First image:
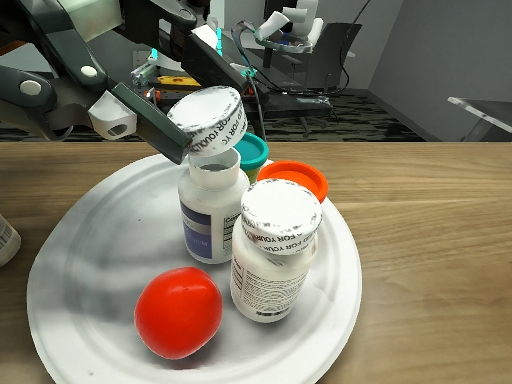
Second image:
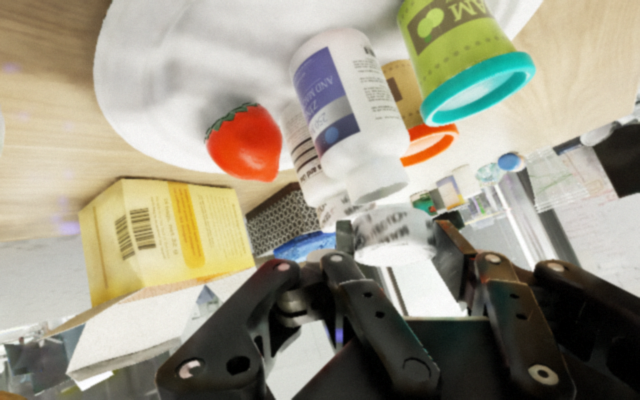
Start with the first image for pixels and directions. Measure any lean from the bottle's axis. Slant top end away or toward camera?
away
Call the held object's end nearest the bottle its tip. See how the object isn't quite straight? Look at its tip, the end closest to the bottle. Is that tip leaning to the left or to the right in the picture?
Right
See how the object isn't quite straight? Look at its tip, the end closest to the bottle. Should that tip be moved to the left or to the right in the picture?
Left
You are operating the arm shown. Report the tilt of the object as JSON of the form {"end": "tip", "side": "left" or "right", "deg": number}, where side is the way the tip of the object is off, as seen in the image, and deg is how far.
{"end": "tip", "side": "right", "deg": 20.8}
